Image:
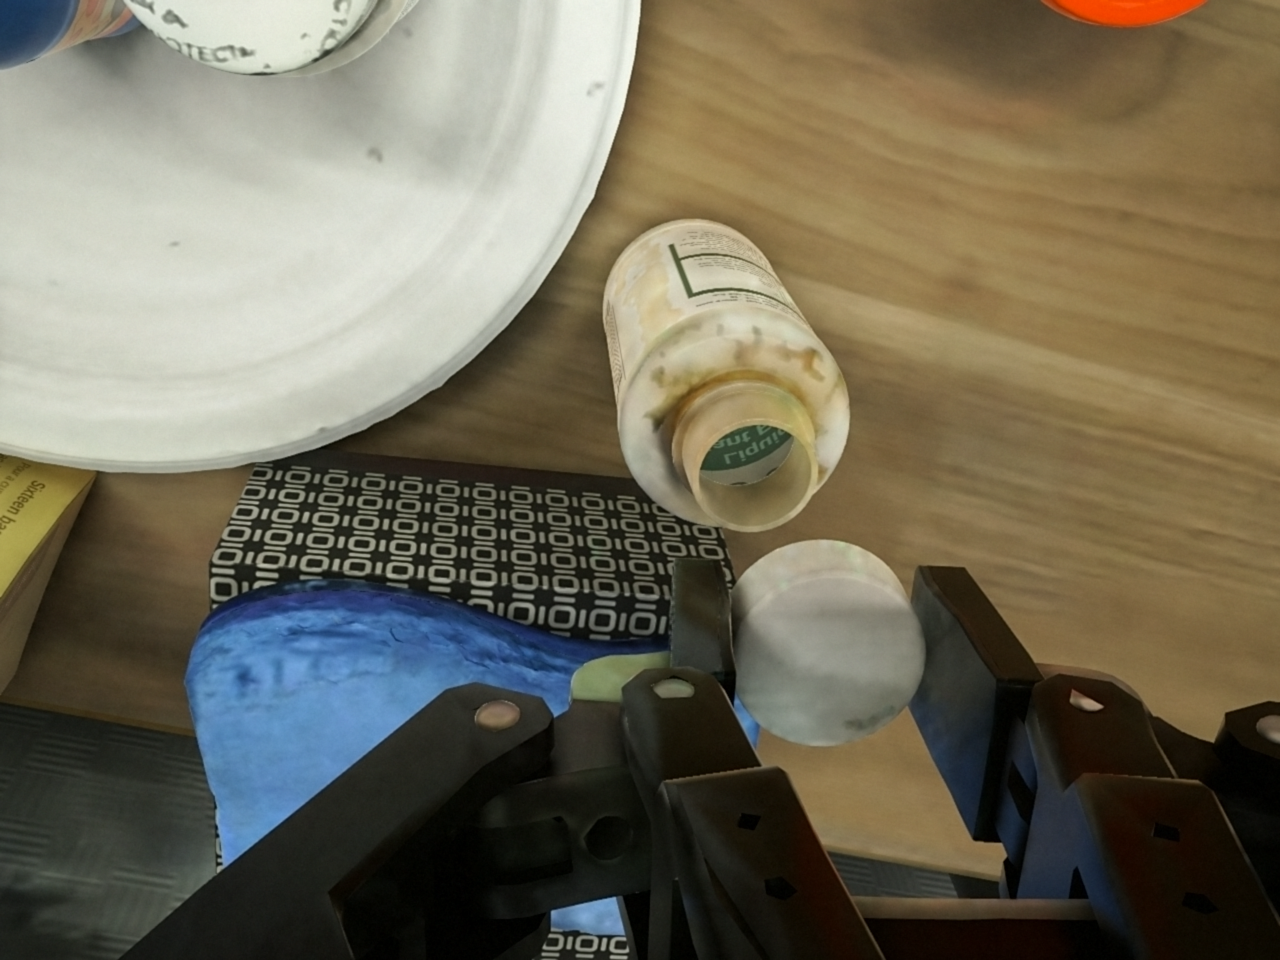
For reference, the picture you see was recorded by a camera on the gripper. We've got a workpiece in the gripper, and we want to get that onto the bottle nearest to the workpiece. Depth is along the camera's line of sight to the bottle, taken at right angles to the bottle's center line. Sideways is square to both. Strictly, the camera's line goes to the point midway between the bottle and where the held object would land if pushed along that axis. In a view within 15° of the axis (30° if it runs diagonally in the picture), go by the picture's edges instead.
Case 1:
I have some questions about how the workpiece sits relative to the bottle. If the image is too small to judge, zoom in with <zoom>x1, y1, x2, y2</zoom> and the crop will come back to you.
<zoom>610, 350, 1080, 820</zoom>
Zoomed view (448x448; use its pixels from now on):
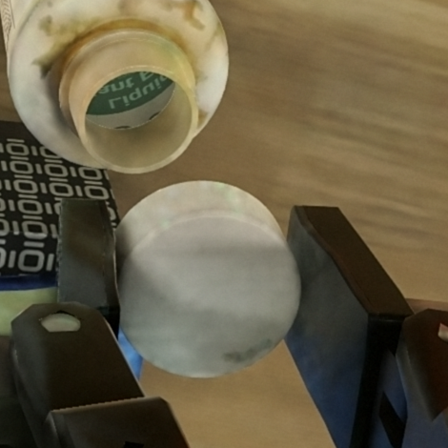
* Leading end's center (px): [195, 263]
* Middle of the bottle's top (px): [138, 121]
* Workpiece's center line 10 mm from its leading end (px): [206, 294]
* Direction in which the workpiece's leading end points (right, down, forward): [-0.02, -0.32, 0.95]
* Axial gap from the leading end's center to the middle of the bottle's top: 33 mm
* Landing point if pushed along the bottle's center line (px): [155, 158]
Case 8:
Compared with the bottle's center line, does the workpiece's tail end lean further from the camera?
No
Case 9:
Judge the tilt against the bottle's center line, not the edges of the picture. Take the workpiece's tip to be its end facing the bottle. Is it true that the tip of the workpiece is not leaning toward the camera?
Yes
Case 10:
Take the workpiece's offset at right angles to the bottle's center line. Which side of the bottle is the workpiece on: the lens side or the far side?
the far side
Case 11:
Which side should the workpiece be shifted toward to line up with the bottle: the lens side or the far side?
the lens side
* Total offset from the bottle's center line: 8 mm
